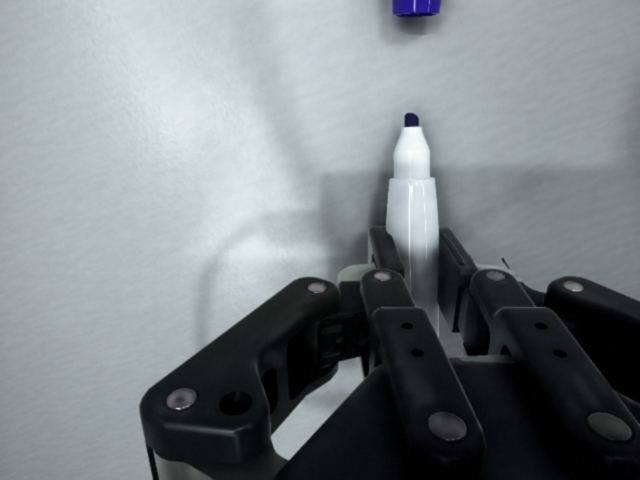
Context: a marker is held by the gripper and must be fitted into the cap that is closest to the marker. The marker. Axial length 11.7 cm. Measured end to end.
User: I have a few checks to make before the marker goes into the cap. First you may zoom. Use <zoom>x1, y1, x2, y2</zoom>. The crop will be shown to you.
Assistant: <zoom>290, 0, 600, 310</zoom>
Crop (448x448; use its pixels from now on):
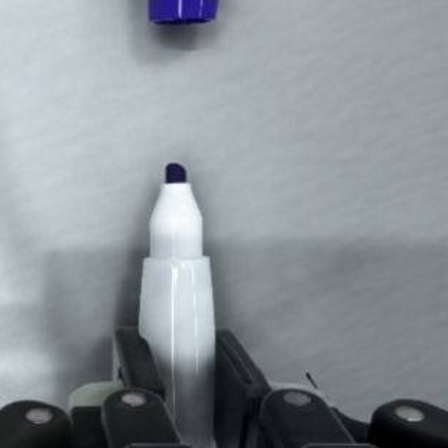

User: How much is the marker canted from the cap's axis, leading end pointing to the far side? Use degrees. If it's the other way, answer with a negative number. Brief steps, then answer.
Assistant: Leading end at [174, 163]
50 mm back along its center line: [174, 375]
If it were straight, that would be at [163, 364]
The difference has a component of 13.7 px to the near side
At about 1.53 px/mm, that's 13.7 / 1.53 = 9.0 mm
Its tail end leans asin(9.0 / 50) = 10° that way, so its leading end points to the far side
So: 10

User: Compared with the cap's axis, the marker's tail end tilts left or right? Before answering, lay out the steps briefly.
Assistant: Leading end at [174, 163]
50 mm back along its center line: [174, 375]
If it were straight, that would be at [163, 364]
The difference has a component of 11.6 px right
At about 4.08 px/mm, that's 11.6 / 4.08 = 2.8 mm
Its tail end leans asin(2.8 / 50) = 3° that way, so its leading end points left
So: right
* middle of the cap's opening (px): [181, 21]
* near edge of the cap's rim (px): [181, 19]
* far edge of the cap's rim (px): [181, 24]
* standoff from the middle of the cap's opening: 29.5 mm
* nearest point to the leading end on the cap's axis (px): [174, 162]
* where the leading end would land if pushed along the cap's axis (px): [181, 21]
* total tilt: 11°
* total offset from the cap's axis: 1.6 mm
